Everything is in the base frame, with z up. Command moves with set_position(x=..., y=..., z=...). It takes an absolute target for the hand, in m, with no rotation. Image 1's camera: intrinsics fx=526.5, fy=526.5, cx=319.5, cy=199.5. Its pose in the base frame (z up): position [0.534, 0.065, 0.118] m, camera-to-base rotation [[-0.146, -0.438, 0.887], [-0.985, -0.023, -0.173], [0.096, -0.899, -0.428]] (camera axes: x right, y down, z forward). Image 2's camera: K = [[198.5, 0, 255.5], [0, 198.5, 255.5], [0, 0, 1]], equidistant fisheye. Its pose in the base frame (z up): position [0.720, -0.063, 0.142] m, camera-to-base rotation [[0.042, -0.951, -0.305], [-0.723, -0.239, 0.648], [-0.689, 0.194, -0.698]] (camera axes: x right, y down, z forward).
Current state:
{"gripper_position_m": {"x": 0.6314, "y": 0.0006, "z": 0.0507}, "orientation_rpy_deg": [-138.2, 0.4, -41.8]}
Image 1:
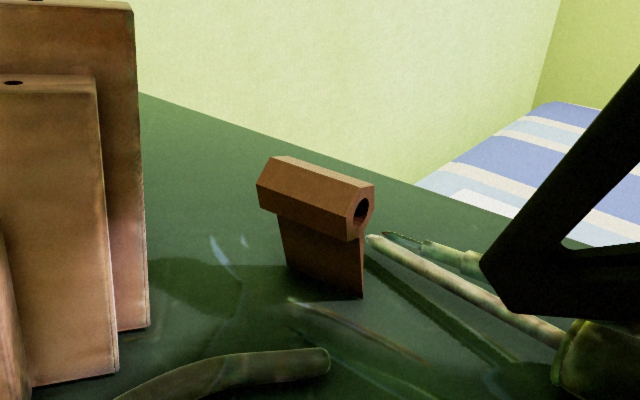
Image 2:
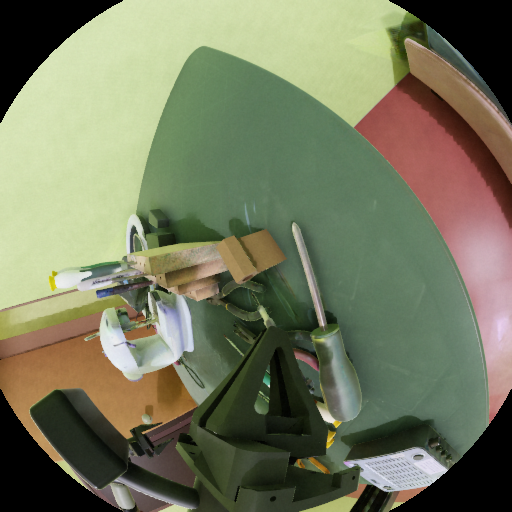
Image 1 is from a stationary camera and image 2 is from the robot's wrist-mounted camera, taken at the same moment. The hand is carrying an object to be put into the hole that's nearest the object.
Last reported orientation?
[-138.2, 0.4, -41.8]
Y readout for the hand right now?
0.0006 m
